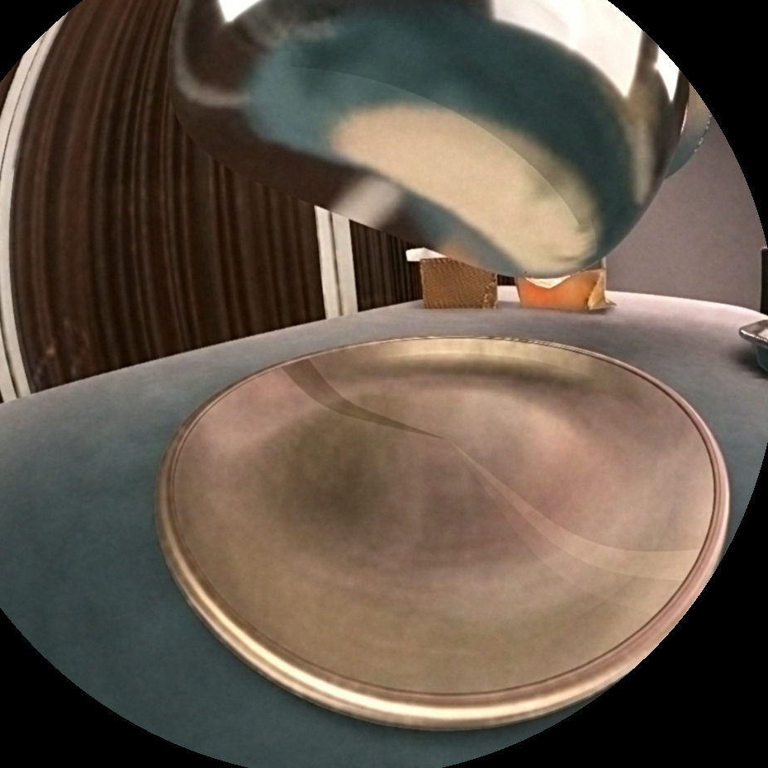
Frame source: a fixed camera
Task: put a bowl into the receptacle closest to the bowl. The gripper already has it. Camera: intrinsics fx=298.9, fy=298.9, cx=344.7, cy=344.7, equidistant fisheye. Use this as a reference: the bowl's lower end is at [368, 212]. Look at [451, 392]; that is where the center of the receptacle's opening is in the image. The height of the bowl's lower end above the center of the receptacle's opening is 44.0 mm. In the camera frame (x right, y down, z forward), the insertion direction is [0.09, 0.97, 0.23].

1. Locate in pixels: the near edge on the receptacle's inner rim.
[498, 692]

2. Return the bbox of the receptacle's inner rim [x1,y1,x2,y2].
[171, 336, 714, 689]

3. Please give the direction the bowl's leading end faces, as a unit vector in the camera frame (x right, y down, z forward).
[-0.36, 0.88, 0.31]

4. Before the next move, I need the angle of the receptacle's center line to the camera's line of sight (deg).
67

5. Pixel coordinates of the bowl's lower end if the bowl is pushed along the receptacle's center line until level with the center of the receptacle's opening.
[382, 396]

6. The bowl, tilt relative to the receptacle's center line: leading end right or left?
Left

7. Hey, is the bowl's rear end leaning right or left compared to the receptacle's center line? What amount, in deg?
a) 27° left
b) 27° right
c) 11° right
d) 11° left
b
